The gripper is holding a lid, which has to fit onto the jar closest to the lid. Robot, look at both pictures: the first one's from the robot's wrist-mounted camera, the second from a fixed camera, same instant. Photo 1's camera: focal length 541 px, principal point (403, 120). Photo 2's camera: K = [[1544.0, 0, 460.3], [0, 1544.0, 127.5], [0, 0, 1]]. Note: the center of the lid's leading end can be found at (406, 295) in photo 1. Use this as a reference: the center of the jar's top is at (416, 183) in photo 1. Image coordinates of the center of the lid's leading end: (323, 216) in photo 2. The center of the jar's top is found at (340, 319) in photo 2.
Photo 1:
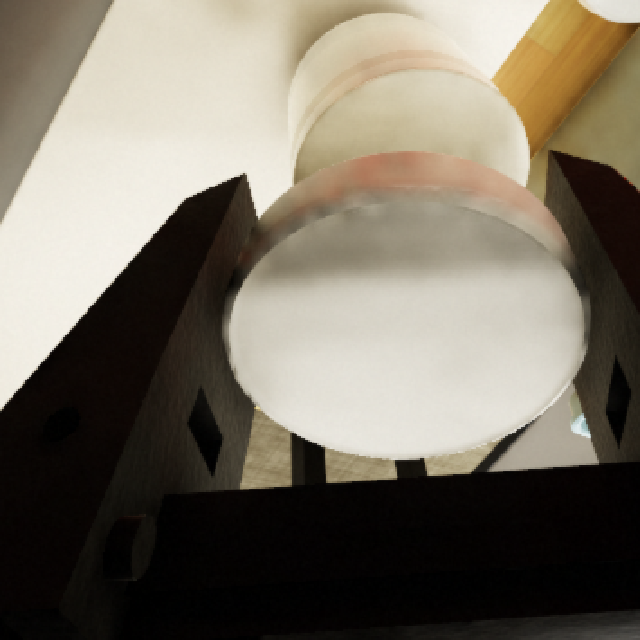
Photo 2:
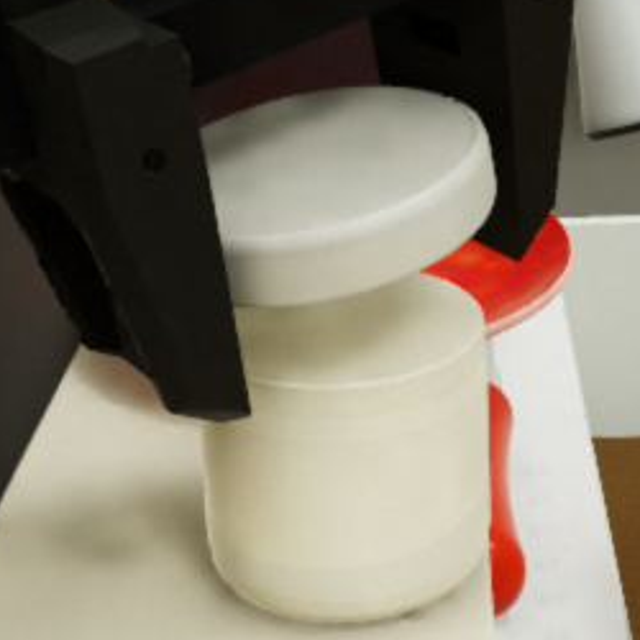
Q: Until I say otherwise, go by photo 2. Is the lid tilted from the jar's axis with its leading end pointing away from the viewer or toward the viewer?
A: away
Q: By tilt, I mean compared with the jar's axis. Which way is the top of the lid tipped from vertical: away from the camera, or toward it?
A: toward
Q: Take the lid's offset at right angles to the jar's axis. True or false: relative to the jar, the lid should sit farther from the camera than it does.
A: True
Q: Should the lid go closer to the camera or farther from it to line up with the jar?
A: Farther
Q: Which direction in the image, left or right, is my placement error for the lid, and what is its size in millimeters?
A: Left, 1.7 mm
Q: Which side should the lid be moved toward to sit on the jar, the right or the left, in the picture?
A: right
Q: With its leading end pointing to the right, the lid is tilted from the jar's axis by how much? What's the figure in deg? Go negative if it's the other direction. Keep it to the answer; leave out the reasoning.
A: 8
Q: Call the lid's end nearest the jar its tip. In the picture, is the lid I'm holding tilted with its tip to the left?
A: No
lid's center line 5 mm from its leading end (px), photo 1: (407, 323)
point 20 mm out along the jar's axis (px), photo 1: (450, 263)
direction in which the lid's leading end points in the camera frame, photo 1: [-0.02, -0.44, 0.90]
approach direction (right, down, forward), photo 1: [-0.20, -0.42, 0.89]
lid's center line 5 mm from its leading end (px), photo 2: (315, 181)
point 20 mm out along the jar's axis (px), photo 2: (334, 180)
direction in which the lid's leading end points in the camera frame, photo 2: [0.16, 0.90, 0.40]
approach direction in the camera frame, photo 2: [0.02, 0.95, 0.30]
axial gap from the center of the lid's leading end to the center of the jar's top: 18.1 mm
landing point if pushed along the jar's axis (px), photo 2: (329, 345)
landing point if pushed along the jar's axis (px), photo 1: (383, 217)
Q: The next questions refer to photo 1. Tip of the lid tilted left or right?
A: Right
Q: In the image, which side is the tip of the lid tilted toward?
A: Right
